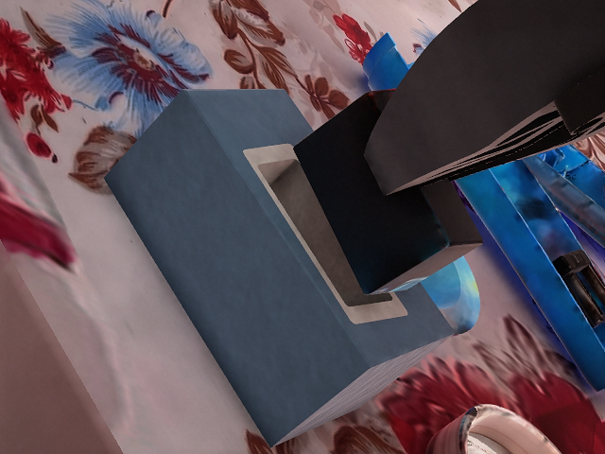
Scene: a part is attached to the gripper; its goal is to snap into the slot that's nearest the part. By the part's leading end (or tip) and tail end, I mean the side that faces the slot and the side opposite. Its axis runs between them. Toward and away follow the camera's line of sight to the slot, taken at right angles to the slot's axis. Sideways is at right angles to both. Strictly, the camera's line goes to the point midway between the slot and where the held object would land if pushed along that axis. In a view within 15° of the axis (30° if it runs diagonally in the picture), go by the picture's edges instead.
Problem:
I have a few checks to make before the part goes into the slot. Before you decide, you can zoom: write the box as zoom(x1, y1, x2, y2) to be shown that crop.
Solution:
zoom(140, 50, 470, 380)
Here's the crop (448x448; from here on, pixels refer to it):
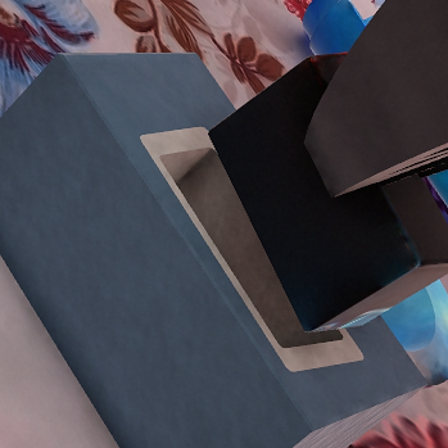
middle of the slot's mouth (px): (248, 246)
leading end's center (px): (279, 229)
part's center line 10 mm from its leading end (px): (319, 202)
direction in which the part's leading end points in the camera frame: [-0.70, 0.47, 0.54]
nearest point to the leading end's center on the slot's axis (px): (275, 221)
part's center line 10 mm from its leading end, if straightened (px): (315, 196)
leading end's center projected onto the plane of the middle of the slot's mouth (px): (252, 254)
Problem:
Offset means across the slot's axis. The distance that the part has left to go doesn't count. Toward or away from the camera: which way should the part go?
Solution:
Away from the camera
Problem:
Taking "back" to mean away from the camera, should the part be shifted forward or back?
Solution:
back
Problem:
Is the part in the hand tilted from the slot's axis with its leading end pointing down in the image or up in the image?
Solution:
up
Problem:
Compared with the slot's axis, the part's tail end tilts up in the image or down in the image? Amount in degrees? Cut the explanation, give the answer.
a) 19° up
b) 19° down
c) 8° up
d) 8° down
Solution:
d
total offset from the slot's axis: 1.8 mm
